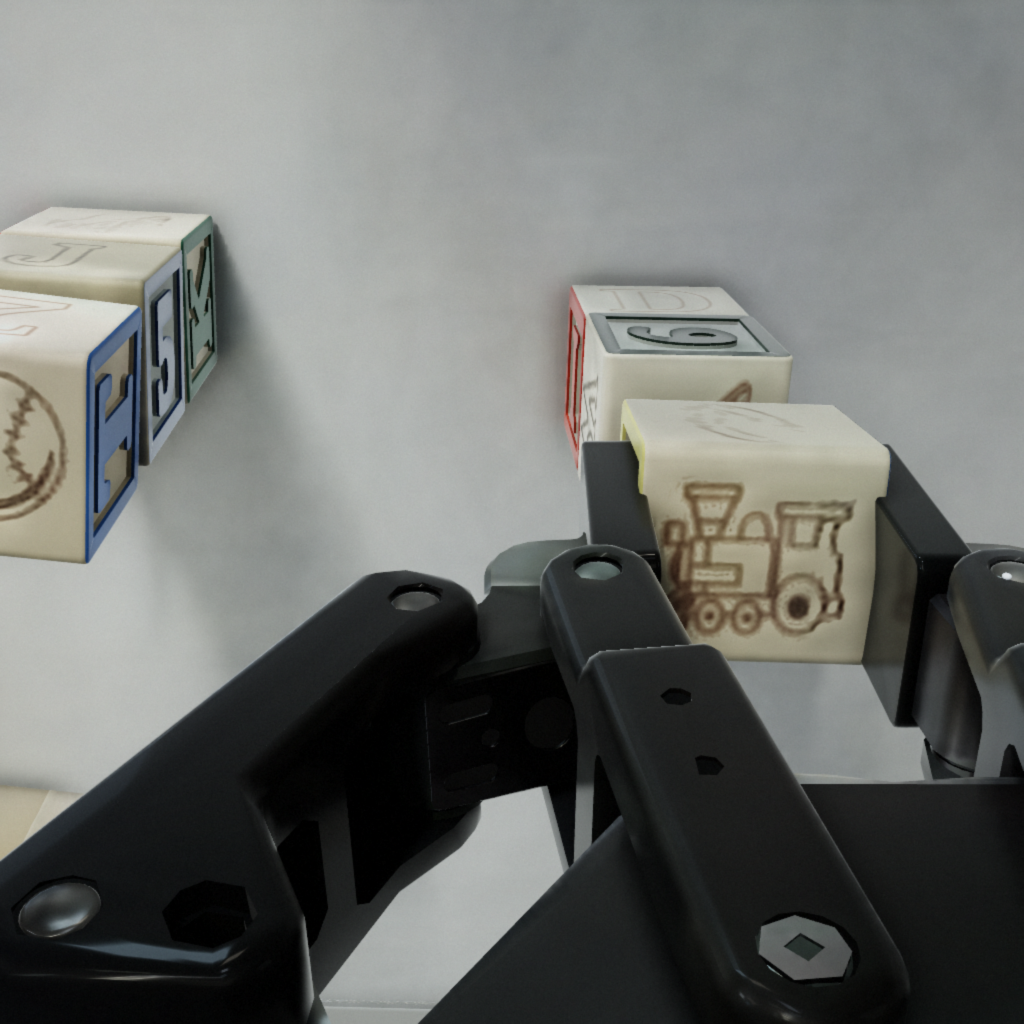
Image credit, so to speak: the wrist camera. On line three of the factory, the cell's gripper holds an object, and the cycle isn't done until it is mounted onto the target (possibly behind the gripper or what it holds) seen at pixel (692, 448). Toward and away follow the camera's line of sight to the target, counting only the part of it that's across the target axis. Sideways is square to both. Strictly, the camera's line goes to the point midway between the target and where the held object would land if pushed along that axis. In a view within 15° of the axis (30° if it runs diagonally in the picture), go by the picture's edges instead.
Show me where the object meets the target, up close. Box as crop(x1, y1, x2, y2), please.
crop(440, 250, 870, 680)
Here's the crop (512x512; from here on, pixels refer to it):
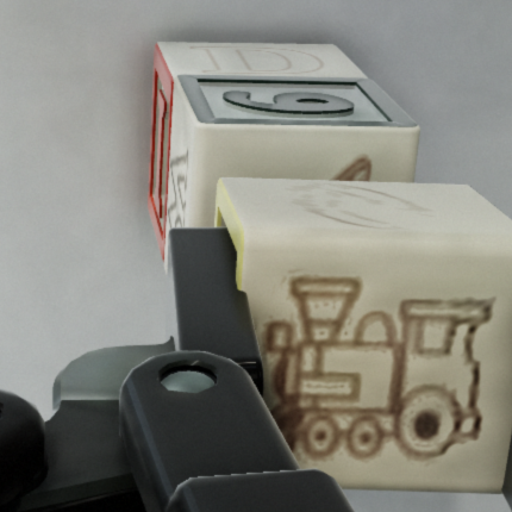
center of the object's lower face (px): (333, 292)
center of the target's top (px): (300, 236)
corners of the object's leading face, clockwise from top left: (216, 174), (468, 182), (444, 405), (203, 398)
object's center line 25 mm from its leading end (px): (371, 356)
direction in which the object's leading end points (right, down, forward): [0.00, -0.28, 0.96]
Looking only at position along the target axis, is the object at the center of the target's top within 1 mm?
no
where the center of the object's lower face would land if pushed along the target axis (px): (302, 237)
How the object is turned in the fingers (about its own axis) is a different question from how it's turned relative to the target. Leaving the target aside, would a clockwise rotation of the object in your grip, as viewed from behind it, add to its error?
Yes
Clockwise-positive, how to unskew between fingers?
-2°
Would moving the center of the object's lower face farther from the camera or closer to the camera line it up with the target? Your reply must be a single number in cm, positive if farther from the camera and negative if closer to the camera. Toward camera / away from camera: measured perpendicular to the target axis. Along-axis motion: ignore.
0.0
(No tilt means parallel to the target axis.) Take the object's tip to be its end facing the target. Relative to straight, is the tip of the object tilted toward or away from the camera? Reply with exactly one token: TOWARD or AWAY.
AWAY
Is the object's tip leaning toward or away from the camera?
It's leaning away from the camera.
